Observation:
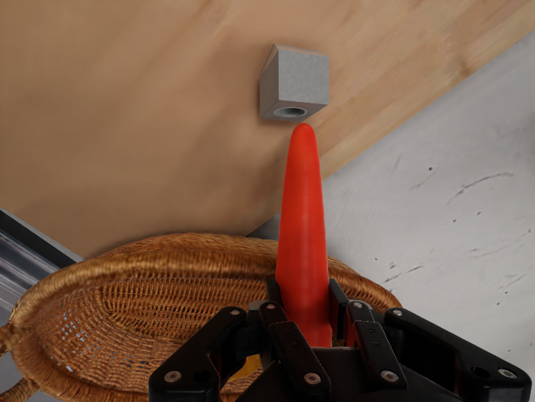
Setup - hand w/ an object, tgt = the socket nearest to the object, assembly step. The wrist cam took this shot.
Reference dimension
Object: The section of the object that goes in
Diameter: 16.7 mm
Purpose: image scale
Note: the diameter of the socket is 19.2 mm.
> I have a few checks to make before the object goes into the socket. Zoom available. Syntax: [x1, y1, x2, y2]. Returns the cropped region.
[230, 80, 370, 220]
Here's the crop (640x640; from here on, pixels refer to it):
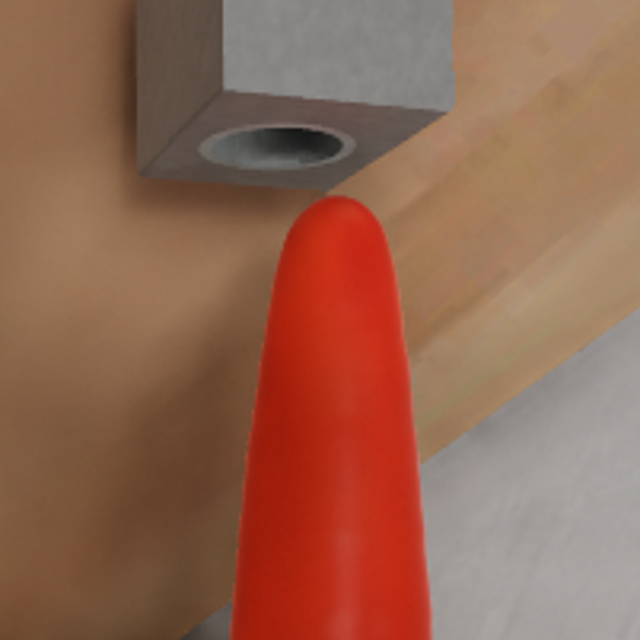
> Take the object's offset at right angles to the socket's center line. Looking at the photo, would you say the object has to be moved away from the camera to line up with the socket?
Yes
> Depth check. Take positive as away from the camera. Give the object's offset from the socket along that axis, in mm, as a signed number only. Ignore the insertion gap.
-4.5
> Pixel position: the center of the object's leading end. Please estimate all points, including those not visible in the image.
(335, 197)
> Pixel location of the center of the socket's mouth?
(276, 148)
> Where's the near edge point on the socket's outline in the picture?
(275, 127)
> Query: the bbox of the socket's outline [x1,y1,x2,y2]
[211, 127, 343, 166]
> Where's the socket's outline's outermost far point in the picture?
(278, 166)
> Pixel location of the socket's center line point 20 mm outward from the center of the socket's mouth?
(277, 286)
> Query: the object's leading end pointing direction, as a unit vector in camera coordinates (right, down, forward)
[-0.02, -1.00, -0.02]
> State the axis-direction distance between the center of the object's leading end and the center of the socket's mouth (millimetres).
8.5 mm
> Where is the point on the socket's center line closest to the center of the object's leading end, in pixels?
(277, 207)
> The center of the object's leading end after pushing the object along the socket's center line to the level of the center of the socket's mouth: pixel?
(335, 136)
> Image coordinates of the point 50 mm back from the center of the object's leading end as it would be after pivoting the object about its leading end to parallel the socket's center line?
(337, 551)
